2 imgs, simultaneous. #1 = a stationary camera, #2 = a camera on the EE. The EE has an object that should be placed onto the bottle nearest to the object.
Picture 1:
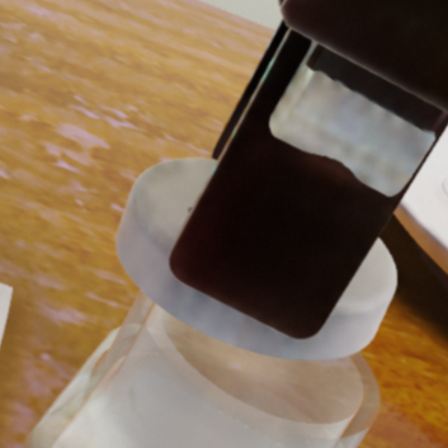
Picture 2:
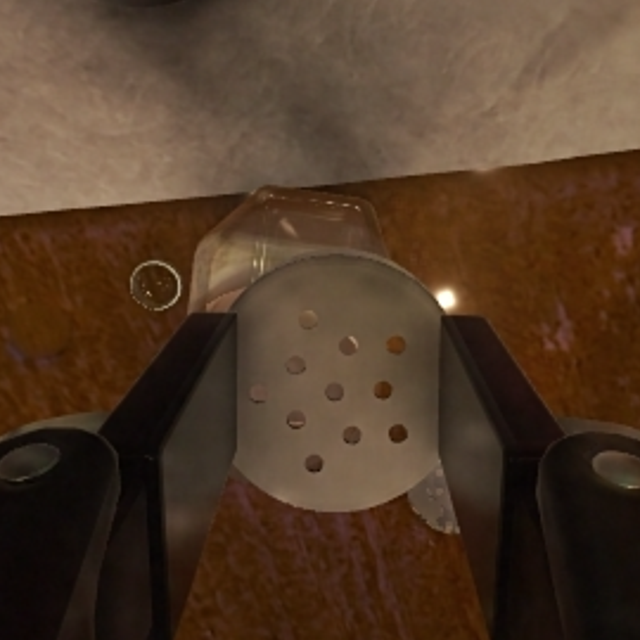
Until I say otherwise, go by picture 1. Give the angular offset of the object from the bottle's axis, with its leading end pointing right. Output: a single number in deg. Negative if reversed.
7
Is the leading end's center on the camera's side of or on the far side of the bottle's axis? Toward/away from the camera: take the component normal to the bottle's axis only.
far side
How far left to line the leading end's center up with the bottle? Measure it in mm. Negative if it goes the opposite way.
-6.6
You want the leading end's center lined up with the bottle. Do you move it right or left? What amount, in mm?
6.6 mm right
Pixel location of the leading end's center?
(248, 277)
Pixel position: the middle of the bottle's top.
(262, 345)
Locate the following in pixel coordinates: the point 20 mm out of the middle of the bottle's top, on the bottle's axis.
(329, 231)
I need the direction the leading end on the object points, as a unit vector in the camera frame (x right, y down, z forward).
[-0.33, 0.83, 0.44]
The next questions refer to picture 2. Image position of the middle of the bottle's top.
(272, 388)
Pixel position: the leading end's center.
(336, 368)
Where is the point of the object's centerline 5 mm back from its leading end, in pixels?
(336, 378)
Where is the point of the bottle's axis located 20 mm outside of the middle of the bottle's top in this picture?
(255, 455)
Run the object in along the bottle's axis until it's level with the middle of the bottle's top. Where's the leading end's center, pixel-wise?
(337, 361)
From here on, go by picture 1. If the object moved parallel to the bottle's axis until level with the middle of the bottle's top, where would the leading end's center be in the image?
(239, 292)
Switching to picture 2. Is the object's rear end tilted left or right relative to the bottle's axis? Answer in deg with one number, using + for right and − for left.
-1
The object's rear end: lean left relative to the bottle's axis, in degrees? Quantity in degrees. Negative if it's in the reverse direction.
1
